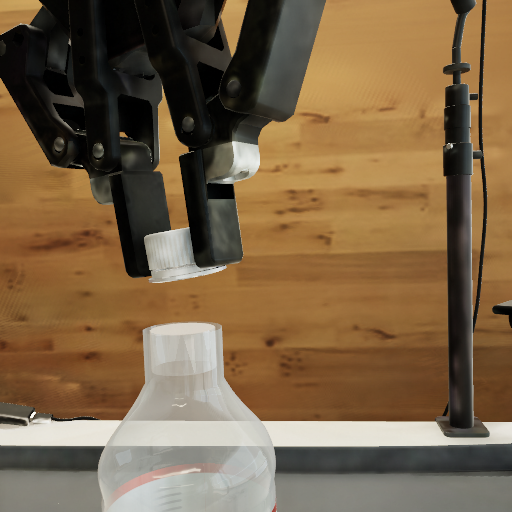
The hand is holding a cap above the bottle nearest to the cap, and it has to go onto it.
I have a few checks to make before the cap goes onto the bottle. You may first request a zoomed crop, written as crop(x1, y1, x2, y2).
crop(110, 220, 280, 390)
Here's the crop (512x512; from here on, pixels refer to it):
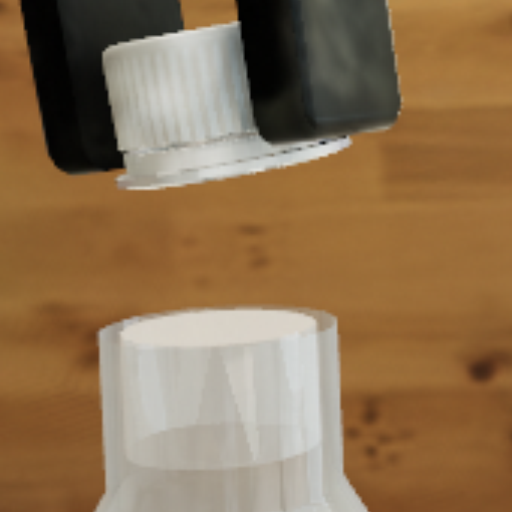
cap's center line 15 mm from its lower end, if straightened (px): x=229, y=39
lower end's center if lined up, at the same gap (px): x=212, y=173
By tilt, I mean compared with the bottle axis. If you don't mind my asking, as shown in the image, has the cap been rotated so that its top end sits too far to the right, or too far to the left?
Its top end sits 8° too far to the left.
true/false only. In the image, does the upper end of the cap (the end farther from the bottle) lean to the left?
true
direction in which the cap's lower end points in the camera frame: [0.17, 0.98, 0.05]
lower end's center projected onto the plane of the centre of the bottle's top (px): x=242, y=317
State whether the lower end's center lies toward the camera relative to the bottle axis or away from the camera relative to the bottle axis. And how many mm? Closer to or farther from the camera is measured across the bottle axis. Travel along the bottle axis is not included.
away, 4.7 mm
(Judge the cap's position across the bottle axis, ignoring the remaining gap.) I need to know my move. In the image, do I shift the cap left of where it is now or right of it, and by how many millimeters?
Left of it, 2.7 mm
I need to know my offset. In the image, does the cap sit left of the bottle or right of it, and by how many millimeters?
Right of it, 2.7 mm
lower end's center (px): x=235, y=169
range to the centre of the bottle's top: 19.6 cm
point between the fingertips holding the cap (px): x=229, y=150
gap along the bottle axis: 17.4 mm
